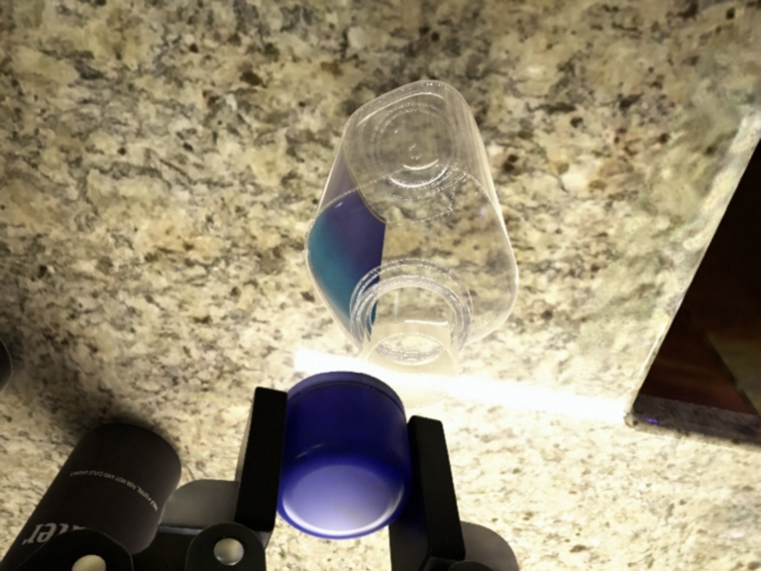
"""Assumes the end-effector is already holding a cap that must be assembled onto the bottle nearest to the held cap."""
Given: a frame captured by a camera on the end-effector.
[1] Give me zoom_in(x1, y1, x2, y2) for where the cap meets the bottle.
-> zoom_in(240, 250, 560, 570)
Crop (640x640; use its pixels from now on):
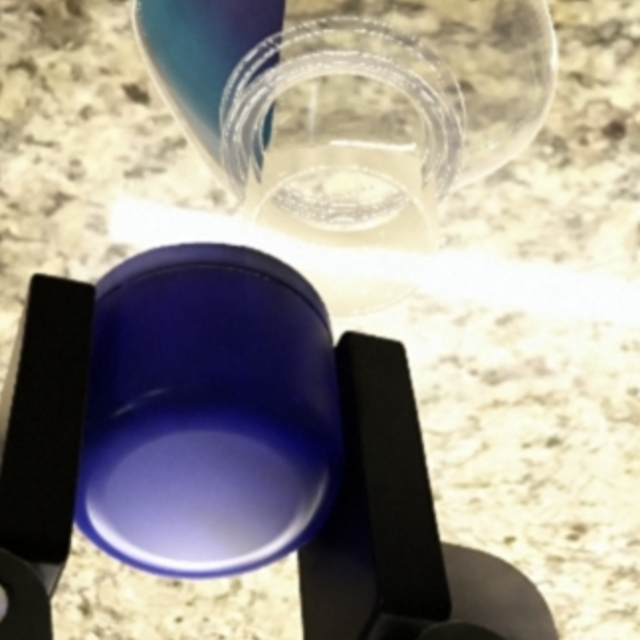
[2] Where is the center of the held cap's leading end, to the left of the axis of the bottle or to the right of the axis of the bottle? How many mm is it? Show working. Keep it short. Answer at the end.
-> Leading end at (202, 341), bottle at (339, 241)
Gap along the axis ≈ 14.5 mm
Pushed straight on, it lands at (215, 263)
Its miss has a component of 122.3 px to the left
Scale that way ≈ 7.86 px/mm
Offset = 122.3 / 7.86 = 15.6 mm
Answer: 15.6 mm left
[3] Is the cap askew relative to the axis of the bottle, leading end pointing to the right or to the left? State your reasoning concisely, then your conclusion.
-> Leading end at (202, 341)
20 mm back along its center line: (202, 473)
If it were straight, that would be at (182, 473)
The difference has a component of 20.0 px to the right
At about 9.53 px/mm, that's 20.0 / 9.53 = 2.1 mm
Its back end leans asin(2.1 / 20) = 6° that way, so its leading end points to the left
Answer: Left
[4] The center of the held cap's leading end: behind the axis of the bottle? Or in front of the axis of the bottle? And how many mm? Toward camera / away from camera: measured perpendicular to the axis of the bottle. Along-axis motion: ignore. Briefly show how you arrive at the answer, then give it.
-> Leading end at (202, 341), bottle at (339, 241)
Gap along the axis ≈ 14.5 mm
Pushed straight on, it lands at (215, 263)
Its miss has a component of 33.1 px away from the viewer
Scale that way ≈ 6.18 px/mm
Offset = 33.1 / 6.18 = 5.4 mm
Answer: 5.4 mm behind
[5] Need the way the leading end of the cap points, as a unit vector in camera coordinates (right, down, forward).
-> [-0.05, -0.51, 0.86]
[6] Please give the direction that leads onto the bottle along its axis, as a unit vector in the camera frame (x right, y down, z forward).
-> [0.06, -0.51, 0.86]
